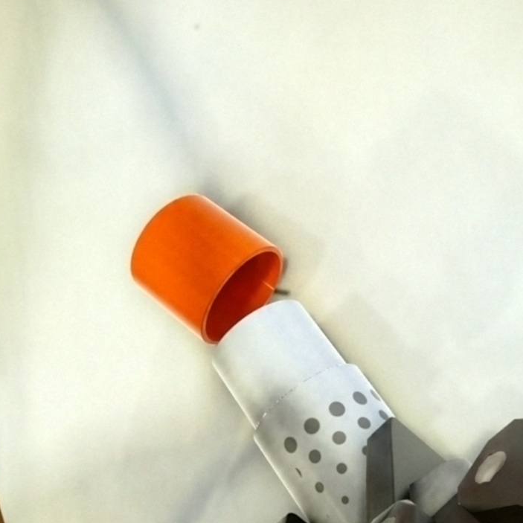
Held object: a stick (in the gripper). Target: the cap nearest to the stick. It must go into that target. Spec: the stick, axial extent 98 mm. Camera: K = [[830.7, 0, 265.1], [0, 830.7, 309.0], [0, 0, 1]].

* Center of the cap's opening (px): (243, 297)
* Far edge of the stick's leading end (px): (274, 349)
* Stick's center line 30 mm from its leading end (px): (335, 445)
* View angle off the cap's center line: 66 degrees
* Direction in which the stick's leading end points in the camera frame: [-0.54, -0.73, 0.42]
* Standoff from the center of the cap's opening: 9.5 mm
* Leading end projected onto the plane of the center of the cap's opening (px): (227, 311)
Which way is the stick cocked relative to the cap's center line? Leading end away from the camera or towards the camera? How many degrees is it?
Away, 3 degrees
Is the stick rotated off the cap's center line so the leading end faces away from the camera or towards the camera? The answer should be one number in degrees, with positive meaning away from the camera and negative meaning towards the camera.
+3
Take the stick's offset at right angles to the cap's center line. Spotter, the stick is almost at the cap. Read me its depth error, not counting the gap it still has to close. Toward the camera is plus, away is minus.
+2.4 mm
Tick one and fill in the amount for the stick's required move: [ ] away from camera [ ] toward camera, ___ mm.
Away from camera, 2.4 mm
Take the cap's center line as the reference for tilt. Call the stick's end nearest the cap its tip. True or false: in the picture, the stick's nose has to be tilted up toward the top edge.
False
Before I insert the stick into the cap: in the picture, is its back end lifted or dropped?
Dropped
